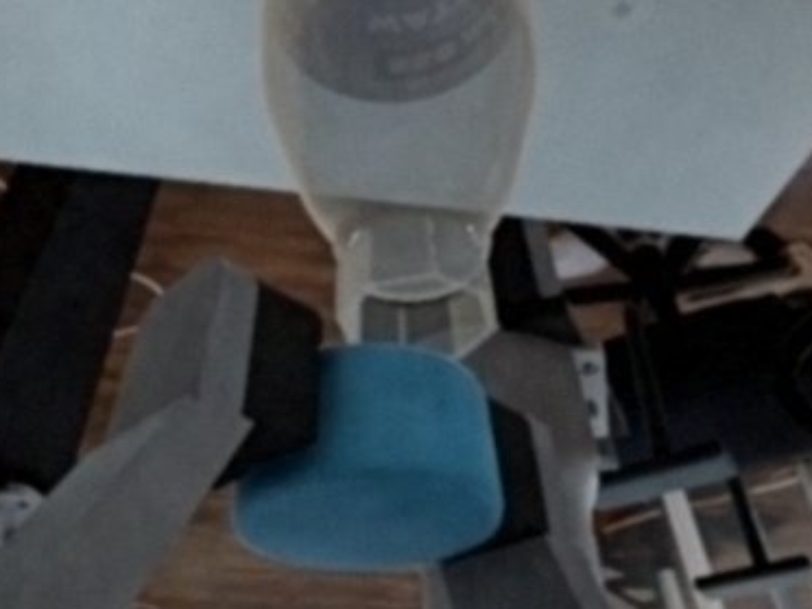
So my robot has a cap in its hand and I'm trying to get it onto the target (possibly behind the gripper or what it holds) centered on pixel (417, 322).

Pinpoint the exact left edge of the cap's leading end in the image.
[245, 409]
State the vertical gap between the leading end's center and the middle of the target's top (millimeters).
17 mm
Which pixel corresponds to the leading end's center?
[365, 403]
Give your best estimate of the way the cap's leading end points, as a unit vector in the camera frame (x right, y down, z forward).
[-0.03, -0.67, 0.75]
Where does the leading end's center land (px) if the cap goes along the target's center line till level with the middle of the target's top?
[364, 291]
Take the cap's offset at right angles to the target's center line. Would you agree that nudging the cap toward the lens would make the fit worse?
Yes
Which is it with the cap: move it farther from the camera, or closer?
Move it farther from the camera, 9 mm.
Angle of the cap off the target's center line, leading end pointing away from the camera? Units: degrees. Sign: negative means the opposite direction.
-1
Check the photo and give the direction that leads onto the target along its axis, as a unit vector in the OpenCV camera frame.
[-0.02, -0.66, 0.75]
